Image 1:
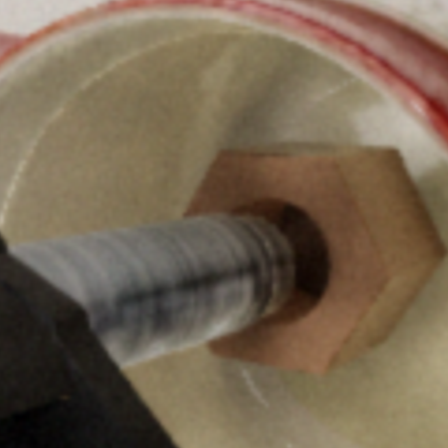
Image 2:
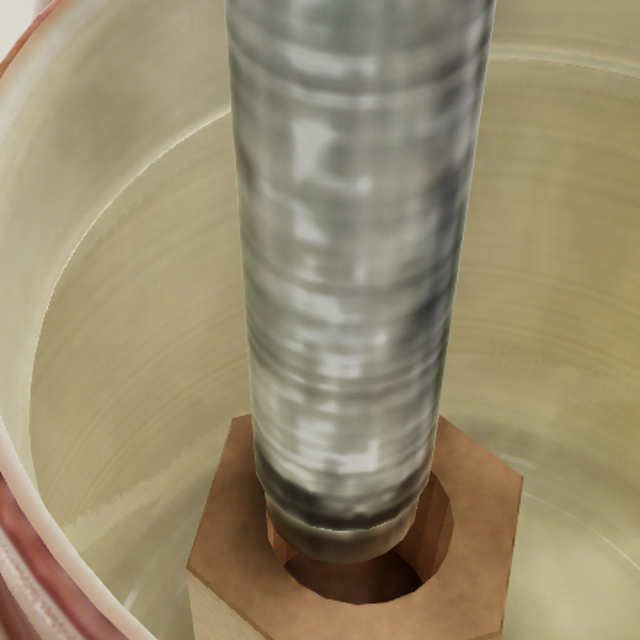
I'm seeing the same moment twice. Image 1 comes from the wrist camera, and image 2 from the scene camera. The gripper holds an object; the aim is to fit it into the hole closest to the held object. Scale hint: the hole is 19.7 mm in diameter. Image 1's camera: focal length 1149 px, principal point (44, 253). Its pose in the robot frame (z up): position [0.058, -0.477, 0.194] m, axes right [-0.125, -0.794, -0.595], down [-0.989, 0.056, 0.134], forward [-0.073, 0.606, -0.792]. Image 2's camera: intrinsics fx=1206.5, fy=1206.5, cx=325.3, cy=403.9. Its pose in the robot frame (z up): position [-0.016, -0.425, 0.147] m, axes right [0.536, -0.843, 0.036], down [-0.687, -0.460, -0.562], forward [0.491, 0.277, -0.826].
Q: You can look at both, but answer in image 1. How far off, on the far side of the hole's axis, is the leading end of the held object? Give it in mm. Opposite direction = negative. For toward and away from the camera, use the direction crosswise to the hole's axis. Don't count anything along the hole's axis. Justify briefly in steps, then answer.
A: Image 1: leading end at (253, 265), hole at (268, 262)
Image 2: leading end at (341, 506), hole at (360, 518)
Let g be the gap along the axis, d the offset away from image 1's camera, and s the offset downward in image 1
s ≈ -0.2 mm
In image 1 it looks 2.4 mm out along the axis: 0.45 g + 0.89 d = 2.4
In image 2 it looks -2.1 mm across the axis (right is positive): -0.98 d - 0.22 s = -2.1
Solving: g = 1.0 mm, d = 2.2 mm
Answer: 2.2
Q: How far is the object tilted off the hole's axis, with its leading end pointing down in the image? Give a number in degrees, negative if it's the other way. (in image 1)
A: 2
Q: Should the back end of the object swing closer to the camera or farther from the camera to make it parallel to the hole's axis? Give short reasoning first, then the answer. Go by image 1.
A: If it were straight, the object would be seen about 28° from end-on
It's seen about 30° from end-on
Its back end leans 30 - 28 = 2° farther from the camera, so its leading end points closer to the camera
Answer: closer
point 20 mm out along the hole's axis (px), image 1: (205, 282)
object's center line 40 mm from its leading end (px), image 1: (95, 302)
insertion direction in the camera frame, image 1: [0.60, -0.13, 0.79]
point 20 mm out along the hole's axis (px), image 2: (373, 412)
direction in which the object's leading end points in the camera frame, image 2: [-0.01, 0.60, 0.80]
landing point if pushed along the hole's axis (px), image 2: (341, 510)
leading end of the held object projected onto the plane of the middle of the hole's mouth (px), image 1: (256, 264)
